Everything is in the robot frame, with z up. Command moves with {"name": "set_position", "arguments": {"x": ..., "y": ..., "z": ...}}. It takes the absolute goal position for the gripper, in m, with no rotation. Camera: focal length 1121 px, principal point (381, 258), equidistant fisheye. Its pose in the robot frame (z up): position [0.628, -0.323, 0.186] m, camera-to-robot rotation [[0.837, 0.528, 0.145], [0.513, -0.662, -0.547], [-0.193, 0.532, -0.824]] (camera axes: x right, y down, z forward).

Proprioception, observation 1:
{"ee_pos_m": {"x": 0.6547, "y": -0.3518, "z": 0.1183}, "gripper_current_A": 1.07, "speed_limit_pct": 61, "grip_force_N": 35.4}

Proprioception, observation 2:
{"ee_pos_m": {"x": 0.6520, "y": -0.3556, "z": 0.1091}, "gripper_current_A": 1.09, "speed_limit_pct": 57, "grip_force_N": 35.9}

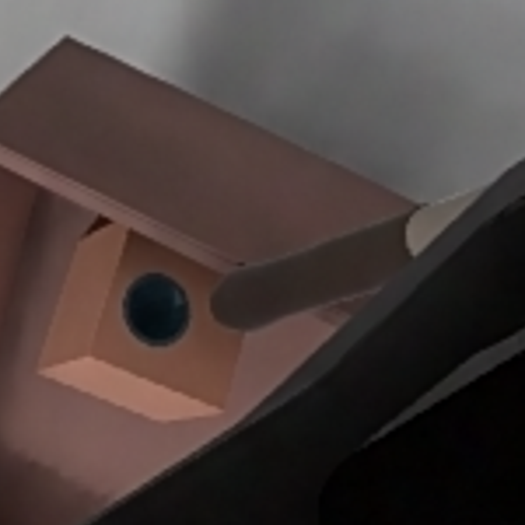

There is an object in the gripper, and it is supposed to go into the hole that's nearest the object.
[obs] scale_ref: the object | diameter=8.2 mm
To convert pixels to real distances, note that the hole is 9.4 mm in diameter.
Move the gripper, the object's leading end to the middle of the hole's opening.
{"name": "set_position", "arguments": {"x": 0.6440, "y": -0.3766, "z": 0.0944}}

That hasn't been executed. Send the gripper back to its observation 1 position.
{"name": "set_position", "arguments": {"x": 0.6547, "y": -0.3518, "z": 0.1183}}
